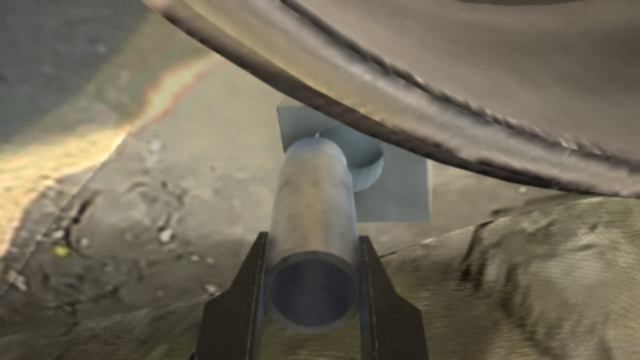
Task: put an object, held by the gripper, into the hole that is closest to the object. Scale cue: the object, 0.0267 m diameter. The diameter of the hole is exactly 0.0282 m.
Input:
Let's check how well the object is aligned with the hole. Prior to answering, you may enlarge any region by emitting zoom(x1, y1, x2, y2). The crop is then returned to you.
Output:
zoom(80, 60, 380, 360)
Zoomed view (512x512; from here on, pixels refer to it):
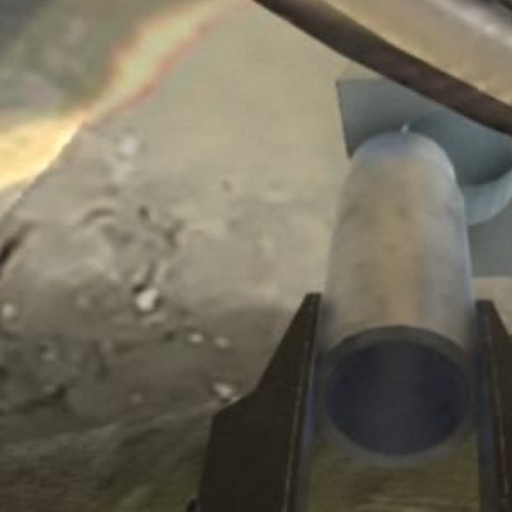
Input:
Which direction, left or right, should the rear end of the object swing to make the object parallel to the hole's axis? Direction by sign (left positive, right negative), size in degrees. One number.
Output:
10.1
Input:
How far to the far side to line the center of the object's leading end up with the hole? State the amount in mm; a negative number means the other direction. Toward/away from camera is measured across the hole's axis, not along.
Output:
-6.0
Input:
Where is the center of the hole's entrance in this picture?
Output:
(453, 168)
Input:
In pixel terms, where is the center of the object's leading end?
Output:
(400, 181)
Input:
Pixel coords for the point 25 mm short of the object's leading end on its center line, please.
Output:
(399, 235)
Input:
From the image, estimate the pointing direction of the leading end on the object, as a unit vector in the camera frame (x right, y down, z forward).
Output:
[0.00, -0.45, 0.90]
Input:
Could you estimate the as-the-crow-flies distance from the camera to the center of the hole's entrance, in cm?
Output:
23.0 cm
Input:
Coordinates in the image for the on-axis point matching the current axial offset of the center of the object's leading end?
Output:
(450, 175)
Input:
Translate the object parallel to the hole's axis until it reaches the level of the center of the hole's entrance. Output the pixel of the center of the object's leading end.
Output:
(403, 174)
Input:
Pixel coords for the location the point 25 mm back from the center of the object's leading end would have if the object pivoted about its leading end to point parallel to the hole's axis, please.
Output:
(376, 233)
